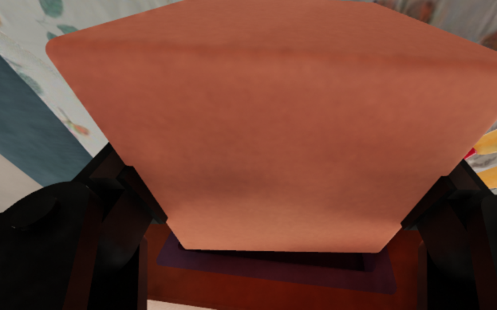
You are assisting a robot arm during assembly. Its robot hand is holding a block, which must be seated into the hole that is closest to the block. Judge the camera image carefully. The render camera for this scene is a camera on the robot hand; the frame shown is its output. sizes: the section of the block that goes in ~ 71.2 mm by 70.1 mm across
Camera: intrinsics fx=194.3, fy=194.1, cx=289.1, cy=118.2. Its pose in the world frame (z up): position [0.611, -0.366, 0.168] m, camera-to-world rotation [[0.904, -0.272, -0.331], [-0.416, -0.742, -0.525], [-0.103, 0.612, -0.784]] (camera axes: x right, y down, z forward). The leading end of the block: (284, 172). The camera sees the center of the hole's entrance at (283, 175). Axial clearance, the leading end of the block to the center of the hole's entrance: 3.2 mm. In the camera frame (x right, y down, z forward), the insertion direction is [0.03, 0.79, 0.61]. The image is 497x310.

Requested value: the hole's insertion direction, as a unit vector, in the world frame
[-0.39, -0.92, 0.00]
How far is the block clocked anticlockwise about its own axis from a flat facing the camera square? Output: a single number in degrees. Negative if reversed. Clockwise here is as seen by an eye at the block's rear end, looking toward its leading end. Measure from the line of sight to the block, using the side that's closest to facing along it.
2
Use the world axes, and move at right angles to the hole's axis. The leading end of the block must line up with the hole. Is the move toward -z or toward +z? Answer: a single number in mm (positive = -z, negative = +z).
0.1
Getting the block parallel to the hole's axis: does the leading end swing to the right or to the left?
right
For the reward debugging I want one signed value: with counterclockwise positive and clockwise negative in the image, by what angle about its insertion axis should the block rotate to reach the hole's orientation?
-6°
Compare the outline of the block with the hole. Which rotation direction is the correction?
Clockwise
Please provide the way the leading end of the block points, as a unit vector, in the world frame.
[-0.47, -0.88, 0.01]
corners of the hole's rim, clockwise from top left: (236, 126), (348, 131), (377, 273), (175, 250)
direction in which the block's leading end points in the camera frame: [-0.05, 0.79, 0.61]
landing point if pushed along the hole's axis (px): (285, 176)
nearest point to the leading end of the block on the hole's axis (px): (283, 172)
